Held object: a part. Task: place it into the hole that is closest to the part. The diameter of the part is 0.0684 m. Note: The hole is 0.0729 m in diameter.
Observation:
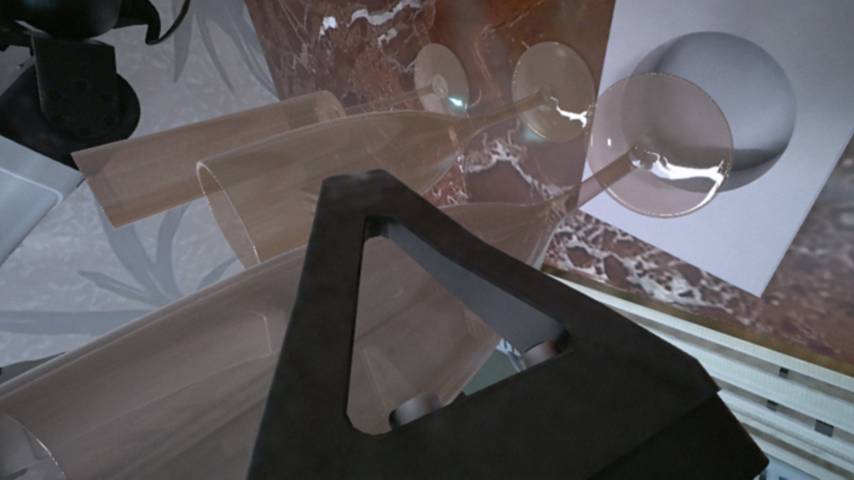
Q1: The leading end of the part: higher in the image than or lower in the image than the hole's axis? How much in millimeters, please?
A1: Lower, 13.4 mm
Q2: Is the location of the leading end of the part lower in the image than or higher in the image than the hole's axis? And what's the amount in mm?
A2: Lower, 13.4 mm
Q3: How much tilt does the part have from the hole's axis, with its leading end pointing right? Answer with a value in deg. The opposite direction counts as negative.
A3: 1
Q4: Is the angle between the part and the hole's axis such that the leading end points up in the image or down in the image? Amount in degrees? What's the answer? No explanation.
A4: Down, 1°
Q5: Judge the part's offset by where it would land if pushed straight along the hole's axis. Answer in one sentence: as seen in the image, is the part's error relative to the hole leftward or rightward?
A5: Its error is leftward.
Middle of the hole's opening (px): (696, 118)
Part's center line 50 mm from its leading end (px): (592, 187)
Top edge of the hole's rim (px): (722, 32)
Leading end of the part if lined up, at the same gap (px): (682, 127)
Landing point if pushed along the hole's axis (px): (665, 138)
